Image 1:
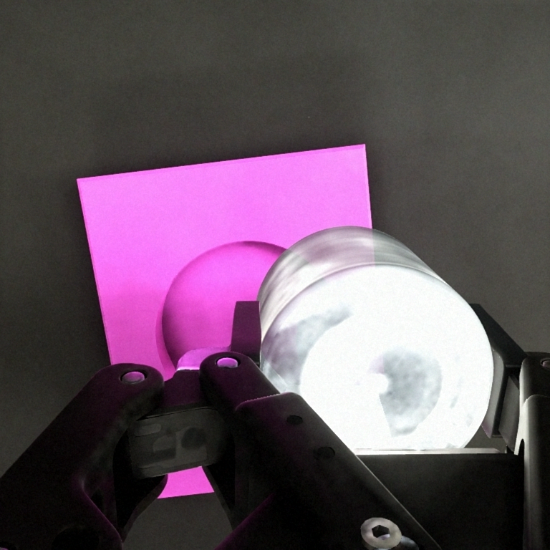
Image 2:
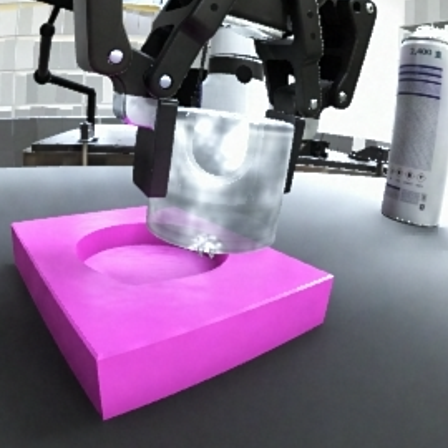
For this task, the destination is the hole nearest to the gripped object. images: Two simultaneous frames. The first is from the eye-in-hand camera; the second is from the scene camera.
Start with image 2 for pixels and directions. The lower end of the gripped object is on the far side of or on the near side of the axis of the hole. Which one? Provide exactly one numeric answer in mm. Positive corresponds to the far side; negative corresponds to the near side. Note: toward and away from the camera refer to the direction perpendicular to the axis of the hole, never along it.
21.1

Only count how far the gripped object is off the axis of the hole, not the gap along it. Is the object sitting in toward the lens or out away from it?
out

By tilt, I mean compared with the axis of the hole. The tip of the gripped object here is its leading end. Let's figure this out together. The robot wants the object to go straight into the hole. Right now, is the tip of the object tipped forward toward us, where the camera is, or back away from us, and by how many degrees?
Back away from us, 2.6 degrees.

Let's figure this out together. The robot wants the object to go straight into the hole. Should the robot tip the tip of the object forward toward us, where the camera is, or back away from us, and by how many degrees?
Forward toward us, 2.6 degrees.

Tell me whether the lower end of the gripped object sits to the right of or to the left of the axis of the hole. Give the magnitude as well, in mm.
24.3 mm right

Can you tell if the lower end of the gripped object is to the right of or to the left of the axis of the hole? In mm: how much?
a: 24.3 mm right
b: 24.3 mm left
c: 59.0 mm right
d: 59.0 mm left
a

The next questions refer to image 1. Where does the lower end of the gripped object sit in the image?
[340, 321]

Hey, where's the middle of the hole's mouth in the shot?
[244, 339]

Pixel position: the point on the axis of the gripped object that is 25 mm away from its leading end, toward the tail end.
[352, 351]

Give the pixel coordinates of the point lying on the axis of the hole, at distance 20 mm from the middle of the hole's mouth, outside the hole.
[241, 360]

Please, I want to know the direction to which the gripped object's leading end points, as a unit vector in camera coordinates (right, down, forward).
[-0.03, -0.26, 0.96]

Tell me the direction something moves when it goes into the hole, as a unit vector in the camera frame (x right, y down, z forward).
[-0.01, -0.20, 0.98]

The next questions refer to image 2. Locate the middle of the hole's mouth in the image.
[150, 247]

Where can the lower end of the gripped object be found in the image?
[209, 228]

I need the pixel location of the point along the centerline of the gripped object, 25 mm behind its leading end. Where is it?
[217, 173]

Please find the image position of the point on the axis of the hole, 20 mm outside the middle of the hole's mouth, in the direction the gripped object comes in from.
[151, 198]

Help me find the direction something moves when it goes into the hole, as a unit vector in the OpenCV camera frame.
[-0.07, 0.95, 0.31]

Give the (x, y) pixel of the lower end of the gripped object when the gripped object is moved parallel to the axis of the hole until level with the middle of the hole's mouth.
[209, 234]

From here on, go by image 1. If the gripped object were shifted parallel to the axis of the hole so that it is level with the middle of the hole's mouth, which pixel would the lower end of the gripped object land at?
[339, 318]

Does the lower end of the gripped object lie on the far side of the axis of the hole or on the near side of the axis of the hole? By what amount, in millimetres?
2.9 mm to the near side

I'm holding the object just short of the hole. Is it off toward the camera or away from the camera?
It's off toward the camera.

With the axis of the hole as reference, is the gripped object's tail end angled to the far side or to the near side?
Far side
